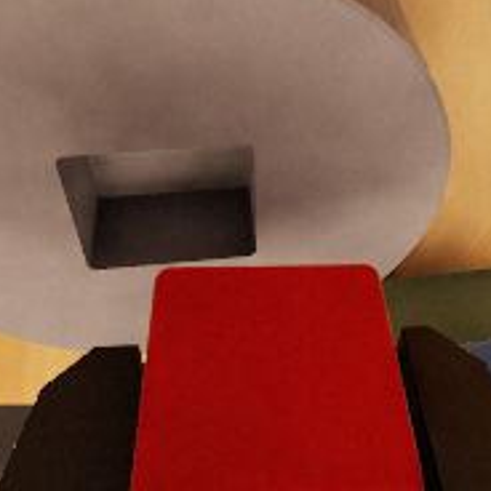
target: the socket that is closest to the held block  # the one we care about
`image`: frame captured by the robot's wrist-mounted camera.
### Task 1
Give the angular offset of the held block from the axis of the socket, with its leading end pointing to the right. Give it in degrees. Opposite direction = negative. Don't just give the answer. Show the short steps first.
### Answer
Leading end at [265, 321]
20 mm back along its center line: [269, 466]
If it were straight, that would be at [279, 467]
The difference has a component of 10.3 px to the left
At about 8.07 px/mm, that's 10.3 / 8.07 = 1.3 mm
Its tail end leans asin(1.3 / 20) = 4° that way, so its leading end points to the right
Answer: 4
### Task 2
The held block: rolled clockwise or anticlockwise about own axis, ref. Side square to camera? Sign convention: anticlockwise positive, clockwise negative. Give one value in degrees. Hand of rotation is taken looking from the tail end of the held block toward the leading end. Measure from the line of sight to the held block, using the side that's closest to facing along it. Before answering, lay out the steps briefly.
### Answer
Across its leading end, its midline runs from [163, 324] to [364, 319]
Square to the camera, that would run from [164, 326] to [364, 316]
So it's rolled about 3° clockwise
Answer: -3
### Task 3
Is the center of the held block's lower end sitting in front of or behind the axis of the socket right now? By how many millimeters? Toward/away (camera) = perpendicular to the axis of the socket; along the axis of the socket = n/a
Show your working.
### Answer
Leading end at [265, 321], socket at [165, 211]
Gap along the axis ≈ 22.9 mm
Pushed straight in, it lands at [253, 201]
Its miss has a component of 5.3 px toward the viewer
Scale that way ≈ 3.74 px/mm
Offset = 5.3 / 3.74 = 1.4 mm
Answer: in front, 1.4 mm
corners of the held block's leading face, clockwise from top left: [155, 262], [378, 258], [352, 368], [169, 374]
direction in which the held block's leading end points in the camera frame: [-0.07, -0.65, 0.76]
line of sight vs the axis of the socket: 51°
